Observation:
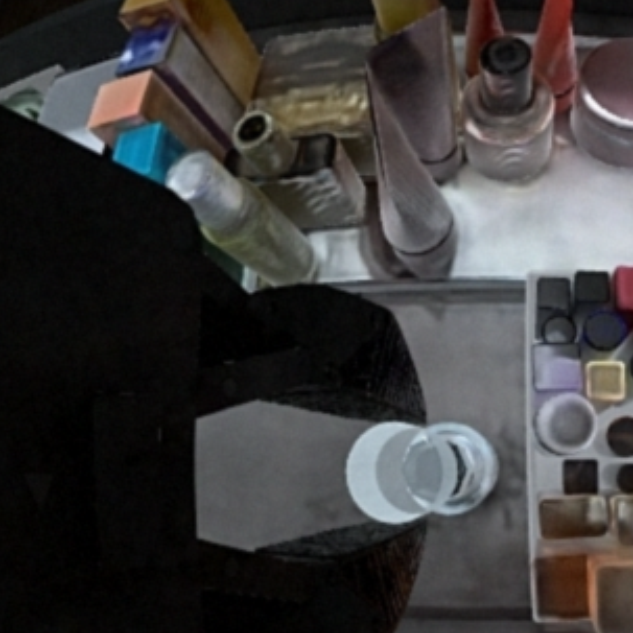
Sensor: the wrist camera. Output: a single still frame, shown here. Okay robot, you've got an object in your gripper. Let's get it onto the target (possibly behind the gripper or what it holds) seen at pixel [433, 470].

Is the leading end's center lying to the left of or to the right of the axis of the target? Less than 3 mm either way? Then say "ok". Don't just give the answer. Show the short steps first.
Leading end at (416, 471), target at (433, 470)
Gap along the axis ≈ 11.8 mm
Pushed straight on, it lands at (421, 470)
Its miss has a component of 12.0 px to the left
Scale that way ≈ 2.54 px/mm
Offset = 12.0 / 2.54 = 4.7 mm
Final answer: Left
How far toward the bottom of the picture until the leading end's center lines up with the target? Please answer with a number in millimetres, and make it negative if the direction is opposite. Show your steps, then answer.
Leading end at (416, 471), target at (433, 470)
Gap along the axis ≈ 11.8 mm
Pushed straight on, it lands at (421, 470)
Its miss has a component of 0.5 px toward the bottom of the picture
Scale that way ≈ 2.63 px/mm
Offset = 0.5 / 2.63 = 0.2 mm
Final answer: -0.2
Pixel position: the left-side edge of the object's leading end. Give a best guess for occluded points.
(375, 471)
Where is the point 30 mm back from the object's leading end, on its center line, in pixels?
(397, 472)
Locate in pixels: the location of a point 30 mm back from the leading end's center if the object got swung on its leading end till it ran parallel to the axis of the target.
(398, 472)
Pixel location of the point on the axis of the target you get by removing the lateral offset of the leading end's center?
(428, 470)
